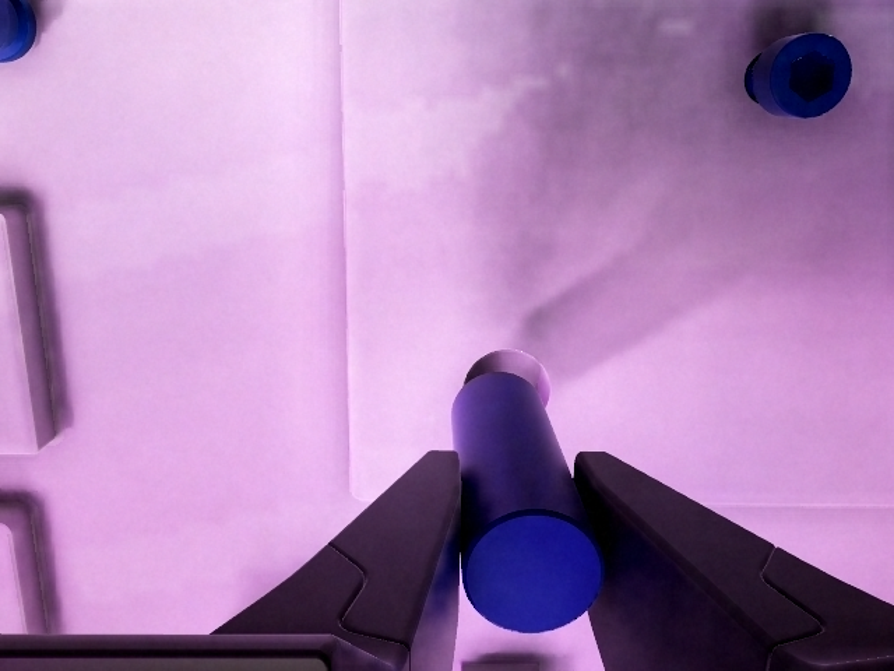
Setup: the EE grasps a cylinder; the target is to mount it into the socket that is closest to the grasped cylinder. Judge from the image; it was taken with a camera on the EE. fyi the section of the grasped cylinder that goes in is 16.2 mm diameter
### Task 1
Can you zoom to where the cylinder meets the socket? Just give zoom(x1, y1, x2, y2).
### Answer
zoom(270, 260, 650, 640)
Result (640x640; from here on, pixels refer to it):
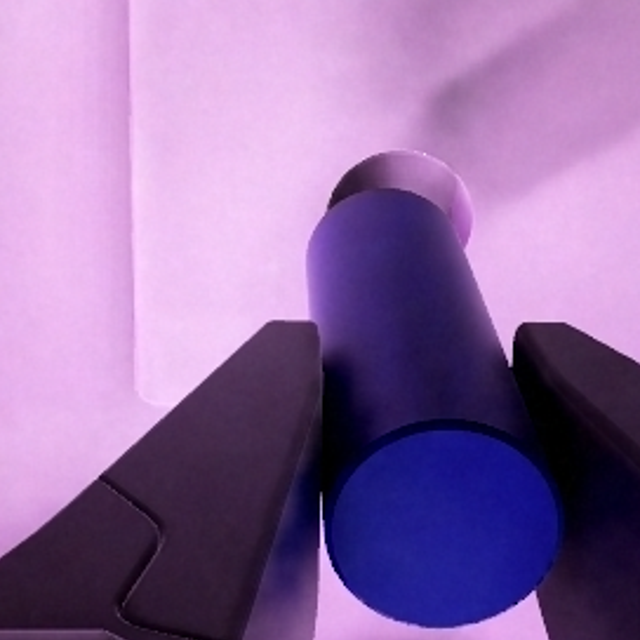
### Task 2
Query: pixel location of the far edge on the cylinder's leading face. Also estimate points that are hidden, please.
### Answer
(399, 331)
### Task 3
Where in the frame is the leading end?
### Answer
(383, 260)
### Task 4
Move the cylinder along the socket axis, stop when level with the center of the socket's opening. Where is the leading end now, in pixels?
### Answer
(373, 205)
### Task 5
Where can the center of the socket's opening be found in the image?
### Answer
(399, 220)
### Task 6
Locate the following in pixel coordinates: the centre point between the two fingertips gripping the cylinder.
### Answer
(400, 384)
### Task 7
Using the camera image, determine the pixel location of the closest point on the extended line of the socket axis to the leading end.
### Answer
(412, 277)
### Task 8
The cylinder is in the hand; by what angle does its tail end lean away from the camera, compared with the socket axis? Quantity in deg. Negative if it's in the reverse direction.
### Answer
0
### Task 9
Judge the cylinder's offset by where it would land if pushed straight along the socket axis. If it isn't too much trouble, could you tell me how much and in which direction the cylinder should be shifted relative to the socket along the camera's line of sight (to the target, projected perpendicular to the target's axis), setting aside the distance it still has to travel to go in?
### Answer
2.5 mm away from the camera
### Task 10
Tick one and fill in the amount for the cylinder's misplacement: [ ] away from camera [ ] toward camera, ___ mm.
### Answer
Toward camera, 2.5 mm
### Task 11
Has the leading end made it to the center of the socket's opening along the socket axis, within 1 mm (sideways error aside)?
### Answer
no
